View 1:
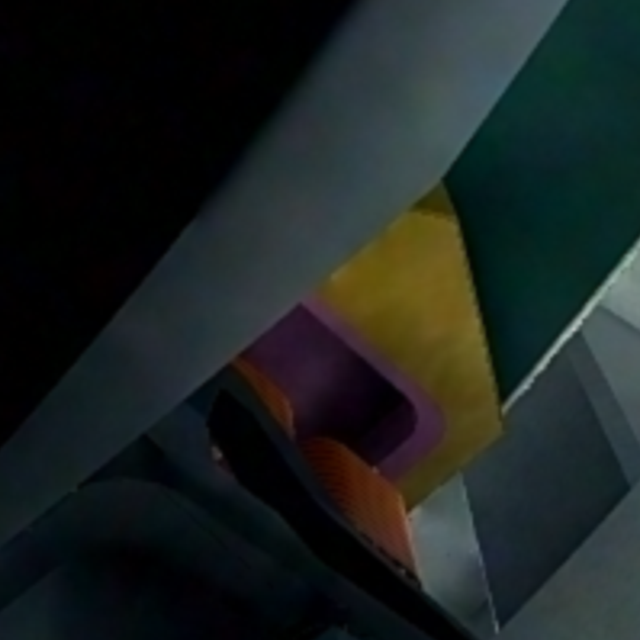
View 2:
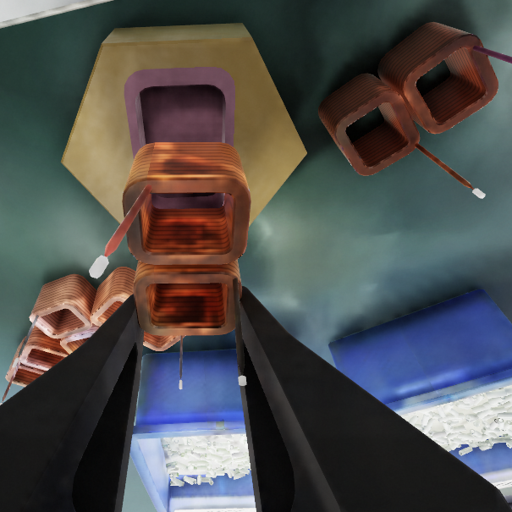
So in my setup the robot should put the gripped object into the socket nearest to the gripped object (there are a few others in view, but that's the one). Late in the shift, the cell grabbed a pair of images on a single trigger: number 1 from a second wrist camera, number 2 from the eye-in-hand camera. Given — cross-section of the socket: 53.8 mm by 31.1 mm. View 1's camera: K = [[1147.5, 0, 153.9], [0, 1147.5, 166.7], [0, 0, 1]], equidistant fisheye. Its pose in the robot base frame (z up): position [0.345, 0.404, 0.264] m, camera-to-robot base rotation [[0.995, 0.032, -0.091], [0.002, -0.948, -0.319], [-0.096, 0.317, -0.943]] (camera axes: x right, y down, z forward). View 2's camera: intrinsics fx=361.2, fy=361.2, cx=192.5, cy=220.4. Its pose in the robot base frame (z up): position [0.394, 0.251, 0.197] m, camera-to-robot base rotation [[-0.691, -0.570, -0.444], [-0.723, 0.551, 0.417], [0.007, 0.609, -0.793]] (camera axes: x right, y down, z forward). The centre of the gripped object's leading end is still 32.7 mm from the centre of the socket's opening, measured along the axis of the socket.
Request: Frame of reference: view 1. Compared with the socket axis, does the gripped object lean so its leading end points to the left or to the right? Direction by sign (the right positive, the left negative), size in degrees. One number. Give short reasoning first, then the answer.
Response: Leading end at (244, 472)
10 mm back along its center line: (247, 510)
If it were straight, that would be at (243, 507)
The difference has a component of 4.0 px to the right
At about 6.48 px/mm, that's 4.0 / 6.48 = 0.6 mm
Its tail end leans asin(0.6 / 10) = 3° that way, so its leading end points to the left
So: -3

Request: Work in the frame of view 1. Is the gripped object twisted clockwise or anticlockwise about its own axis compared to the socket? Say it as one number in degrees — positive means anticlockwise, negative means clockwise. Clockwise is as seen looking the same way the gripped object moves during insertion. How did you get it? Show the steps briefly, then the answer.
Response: Across its leading end, its midline runs from (180, 523) to (312, 416)
Matched to the socket, that would run from (182, 524) to (310, 415)
So it's rolled about 2° clockwise
So: -2

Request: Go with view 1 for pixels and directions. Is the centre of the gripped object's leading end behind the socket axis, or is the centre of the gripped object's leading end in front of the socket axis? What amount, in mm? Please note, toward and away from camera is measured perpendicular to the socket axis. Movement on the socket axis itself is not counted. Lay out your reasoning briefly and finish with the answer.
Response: View 1: leading end at (244, 472), socket at (275, 386)
View 2: leading end at (188, 222), socket at (183, 158)
Let g be the gap along the axis, d the offset away from view 1's camera, and s the offset to the right in view 1
s ≈ -4.9 mm
In view 1 it looks 14.0 mm out along the axis: 0.49 g + 0.87 d + 0.02 s = 14.0
In view 2 it looks 19.6 mm out along the axis: 0.47 g - 0.65 d - 0.6 s = 19.6
Solving: g = 32.5 mm, d = -2.1 mm
So: in front, 2.1 mm

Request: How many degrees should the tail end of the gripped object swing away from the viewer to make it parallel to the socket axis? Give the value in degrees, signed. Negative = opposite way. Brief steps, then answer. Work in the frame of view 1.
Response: If it were straight, the gripped object would be seen about 34° from end-on
It's seen about 37° from end-on
Its tail end leans 37 - 34 = 3° away from the viewer, so its leading end points toward the viewer
So: -3

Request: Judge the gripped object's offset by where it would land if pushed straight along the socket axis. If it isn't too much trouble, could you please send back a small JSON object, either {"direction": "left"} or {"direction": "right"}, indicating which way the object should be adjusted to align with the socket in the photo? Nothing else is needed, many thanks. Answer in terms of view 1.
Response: {"direction": "right"}

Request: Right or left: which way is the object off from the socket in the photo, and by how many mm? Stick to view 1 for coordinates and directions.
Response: Left, 4.9 mm
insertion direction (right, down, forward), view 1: [0.10, -0.32, 0.94]
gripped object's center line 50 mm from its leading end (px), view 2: (185, 361)
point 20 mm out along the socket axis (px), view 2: (182, 186)
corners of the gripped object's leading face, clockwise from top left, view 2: (132, 141), (242, 141), (231, 284), (146, 284)
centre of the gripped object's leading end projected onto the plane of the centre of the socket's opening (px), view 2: (188, 170)
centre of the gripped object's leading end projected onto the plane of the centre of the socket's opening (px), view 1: (249, 375)
